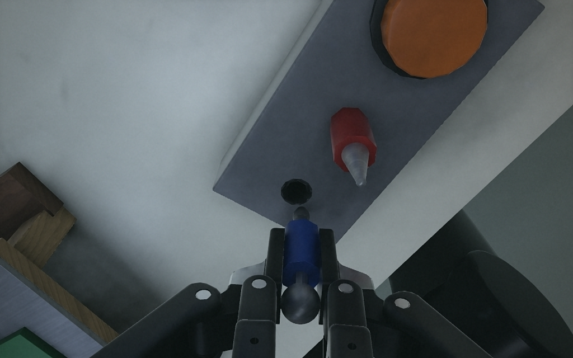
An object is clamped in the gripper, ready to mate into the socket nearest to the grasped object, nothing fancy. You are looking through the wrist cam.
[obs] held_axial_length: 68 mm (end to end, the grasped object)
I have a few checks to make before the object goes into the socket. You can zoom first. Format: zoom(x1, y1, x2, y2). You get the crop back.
zoom(260, 160, 360, 260)
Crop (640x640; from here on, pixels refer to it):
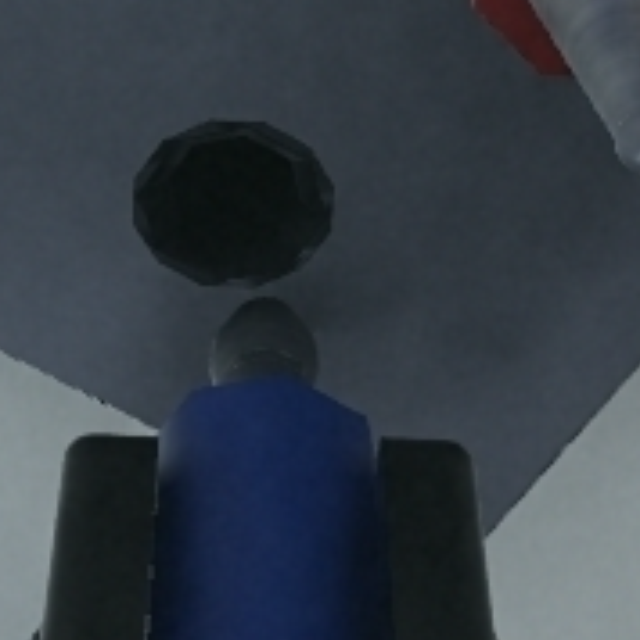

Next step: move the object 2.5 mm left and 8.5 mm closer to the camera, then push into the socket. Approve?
Yes. It's already straight, so go ahead.

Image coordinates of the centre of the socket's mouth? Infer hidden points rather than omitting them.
[233, 205]

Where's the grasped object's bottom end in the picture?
[265, 322]

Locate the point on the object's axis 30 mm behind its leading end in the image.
[262, 579]

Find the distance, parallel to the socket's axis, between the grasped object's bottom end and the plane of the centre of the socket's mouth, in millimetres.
3.2 mm

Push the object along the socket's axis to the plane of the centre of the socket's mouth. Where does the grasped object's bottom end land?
[265, 297]

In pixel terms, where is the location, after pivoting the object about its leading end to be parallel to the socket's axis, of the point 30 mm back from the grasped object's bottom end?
[265, 581]
